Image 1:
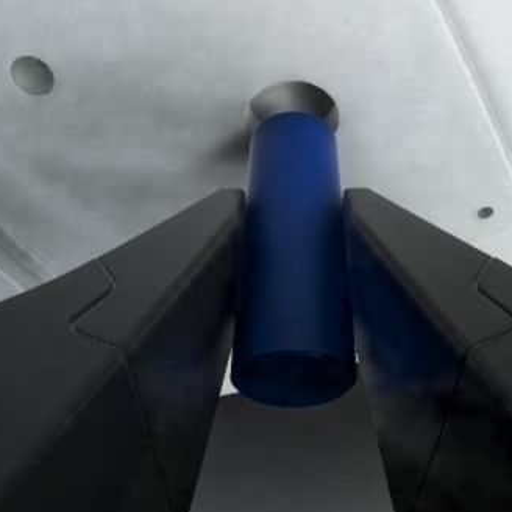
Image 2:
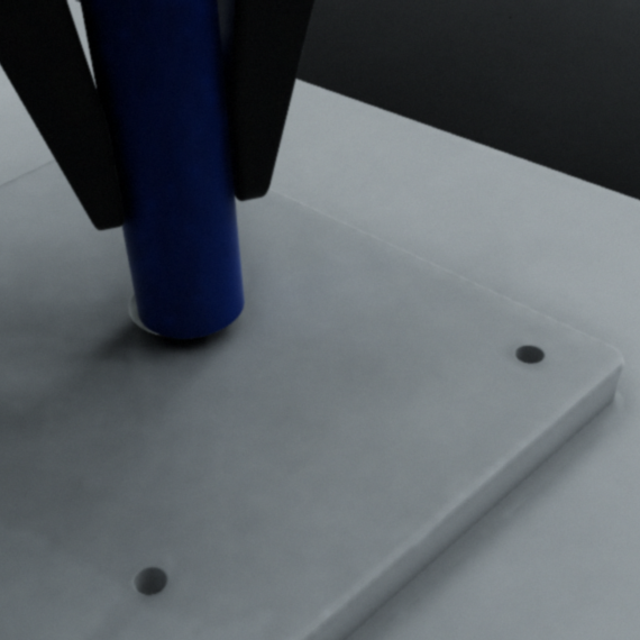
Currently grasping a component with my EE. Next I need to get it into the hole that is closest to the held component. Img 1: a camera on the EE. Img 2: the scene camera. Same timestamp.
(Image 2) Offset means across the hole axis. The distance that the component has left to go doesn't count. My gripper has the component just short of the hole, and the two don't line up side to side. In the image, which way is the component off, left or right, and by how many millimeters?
Right, 1 mm

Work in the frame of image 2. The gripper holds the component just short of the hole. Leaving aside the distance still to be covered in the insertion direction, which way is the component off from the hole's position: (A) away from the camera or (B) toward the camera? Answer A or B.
B
